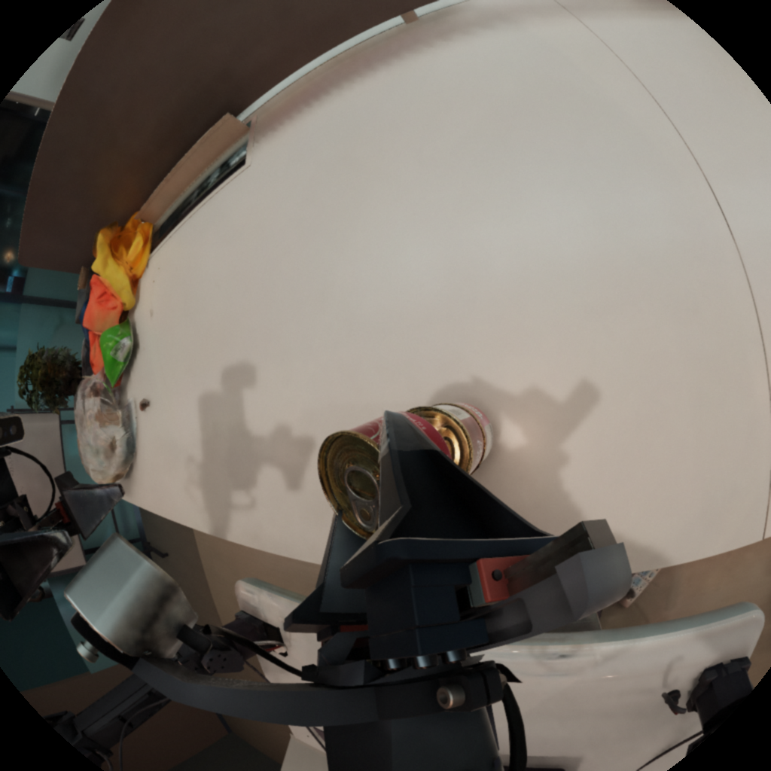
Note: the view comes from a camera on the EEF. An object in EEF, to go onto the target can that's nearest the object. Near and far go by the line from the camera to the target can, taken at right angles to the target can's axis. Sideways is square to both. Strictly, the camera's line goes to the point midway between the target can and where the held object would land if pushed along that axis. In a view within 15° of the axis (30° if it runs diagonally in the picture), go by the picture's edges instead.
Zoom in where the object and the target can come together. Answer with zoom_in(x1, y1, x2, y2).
zoom_in(370, 390, 580, 600)
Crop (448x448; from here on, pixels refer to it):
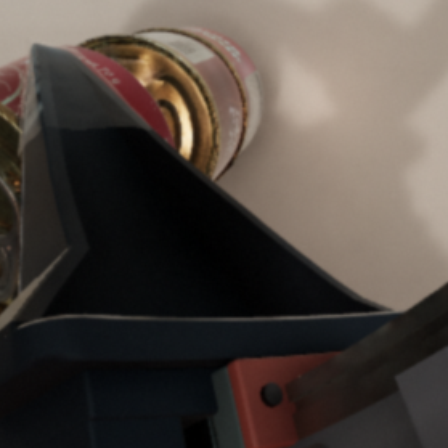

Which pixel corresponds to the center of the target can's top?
[119, 136]

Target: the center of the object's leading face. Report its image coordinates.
[89, 149]

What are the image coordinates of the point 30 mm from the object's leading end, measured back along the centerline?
[4, 200]

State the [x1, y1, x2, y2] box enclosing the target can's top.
[30, 33, 218, 233]

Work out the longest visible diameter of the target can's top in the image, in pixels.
203 px

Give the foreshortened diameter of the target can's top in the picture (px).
186 px

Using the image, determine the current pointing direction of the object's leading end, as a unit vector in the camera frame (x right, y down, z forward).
[0.65, -0.20, 0.73]

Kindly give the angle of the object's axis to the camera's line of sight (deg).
44 deg

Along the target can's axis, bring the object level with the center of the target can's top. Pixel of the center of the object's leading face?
[118, 134]

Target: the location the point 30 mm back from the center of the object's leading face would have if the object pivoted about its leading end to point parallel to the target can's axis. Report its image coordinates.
[29, 177]

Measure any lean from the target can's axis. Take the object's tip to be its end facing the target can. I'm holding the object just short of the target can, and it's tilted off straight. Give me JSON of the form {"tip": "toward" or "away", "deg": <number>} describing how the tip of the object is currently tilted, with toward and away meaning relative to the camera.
{"tip": "toward", "deg": 17}

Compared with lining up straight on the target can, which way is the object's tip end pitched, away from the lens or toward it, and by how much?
Toward the lens, 17°

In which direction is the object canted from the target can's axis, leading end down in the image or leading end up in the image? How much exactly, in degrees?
up, 4 deg

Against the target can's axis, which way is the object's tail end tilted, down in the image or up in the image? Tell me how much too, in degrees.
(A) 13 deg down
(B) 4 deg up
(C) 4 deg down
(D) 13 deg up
C
